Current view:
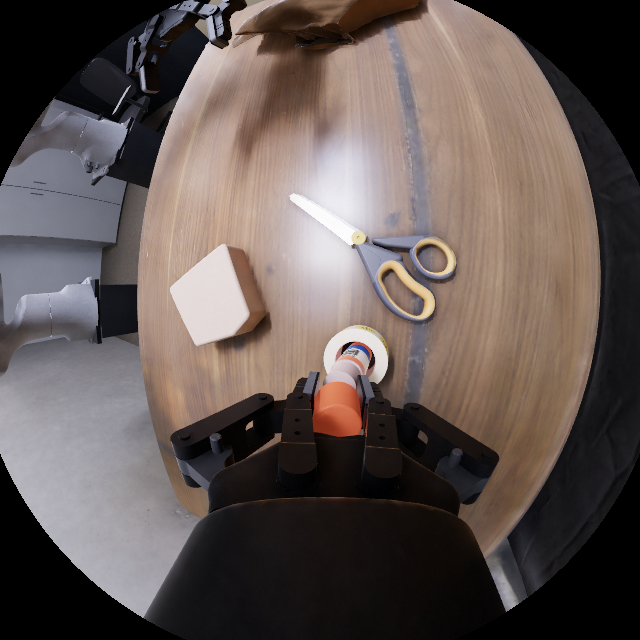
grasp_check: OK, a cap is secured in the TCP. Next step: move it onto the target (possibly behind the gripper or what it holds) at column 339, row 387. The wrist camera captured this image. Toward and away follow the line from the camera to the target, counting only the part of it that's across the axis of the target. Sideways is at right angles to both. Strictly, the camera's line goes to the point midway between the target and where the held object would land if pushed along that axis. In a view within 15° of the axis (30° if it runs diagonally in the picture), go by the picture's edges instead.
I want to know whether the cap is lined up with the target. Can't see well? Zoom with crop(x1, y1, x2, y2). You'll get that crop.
crop(260, 370, 360, 470)
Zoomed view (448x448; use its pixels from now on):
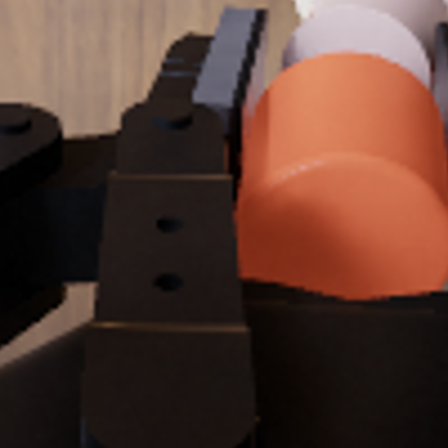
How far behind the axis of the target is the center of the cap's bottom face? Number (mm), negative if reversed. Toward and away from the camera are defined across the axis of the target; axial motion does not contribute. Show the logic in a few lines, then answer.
Leading end at (346, 136), target at (354, 80)
Gap along the axis ≈ 14.3 mm
Pushed straight on, it lands at (368, 98)
Its miss has a component of 9.4 px away from the viewer
Scale that way ≈ 5.9 px/mm
Offset = 9.4 / 5.9 = 1.6 mm
So: +1.6
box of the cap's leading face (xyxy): [251, 50, 442, 215]
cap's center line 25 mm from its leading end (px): (344, 236)
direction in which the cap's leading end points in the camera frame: [0.08, -0.17, 0.98]
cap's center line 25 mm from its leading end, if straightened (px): (298, 220)
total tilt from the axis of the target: 13 degrees
